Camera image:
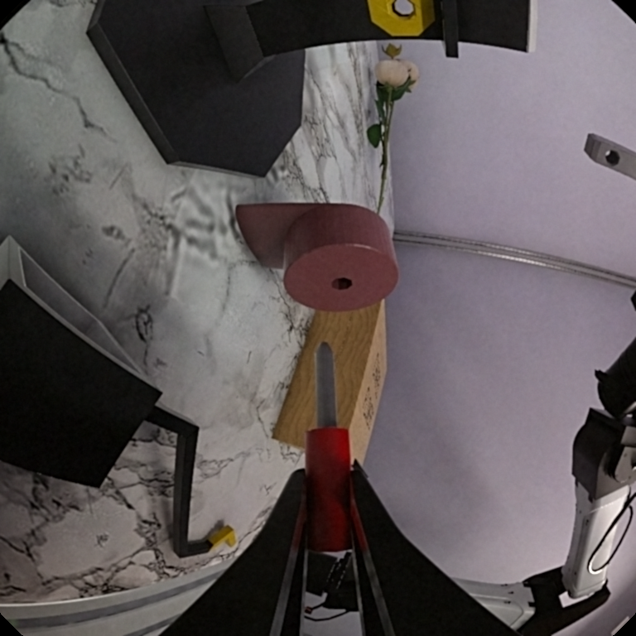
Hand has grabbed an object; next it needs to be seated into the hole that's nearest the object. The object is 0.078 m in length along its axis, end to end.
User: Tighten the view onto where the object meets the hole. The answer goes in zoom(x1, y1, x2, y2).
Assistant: zoom(220, 240, 400, 420)
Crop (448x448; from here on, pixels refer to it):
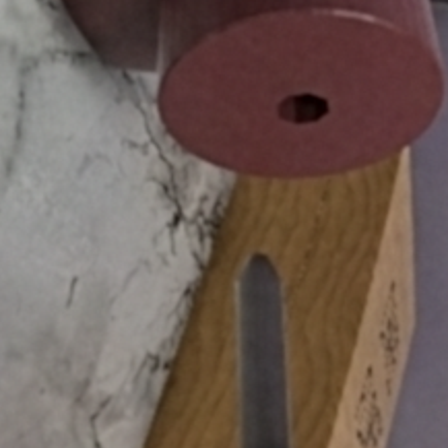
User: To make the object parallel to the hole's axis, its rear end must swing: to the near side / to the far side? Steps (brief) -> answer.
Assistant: If it were straight, the object would be seen about 67° from end-on
It's seen about 61° from end-on
Its rear end leans 67 - 61 = 6° to the near side, so its leading end points to the far side
=> Far side
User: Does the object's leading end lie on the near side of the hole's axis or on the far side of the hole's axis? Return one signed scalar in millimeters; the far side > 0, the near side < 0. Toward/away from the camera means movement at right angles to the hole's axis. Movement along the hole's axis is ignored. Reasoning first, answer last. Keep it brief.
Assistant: Leading end at (258, 256), hole at (302, 109)
Gap along the axis ≈ 30.1 mm
Pushed straight in, it lands at (252, 103)
Its miss has a component of 8.4 px to the near side
Scale that way ≈ 3.1 px/mm
Offset = 8.4 / 3.1 = 2.7 mm
=> -2.7
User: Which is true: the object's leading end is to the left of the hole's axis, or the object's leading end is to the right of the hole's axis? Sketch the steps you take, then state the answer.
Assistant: Leading end at (258, 256), hole at (302, 109)
Gap along the axis ≈ 30.1 mm
Pushed straight in, it lands at (252, 103)
Its miss has a component of 49.2 px left
Scale that way ≈ 5.47 px/mm
Offset = 49.2 / 5.47 = 9.0 mm
=> Left
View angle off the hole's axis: 56°
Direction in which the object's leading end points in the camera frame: [-0.03, -0.83, 0.56]
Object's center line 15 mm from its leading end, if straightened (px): (261, 345)
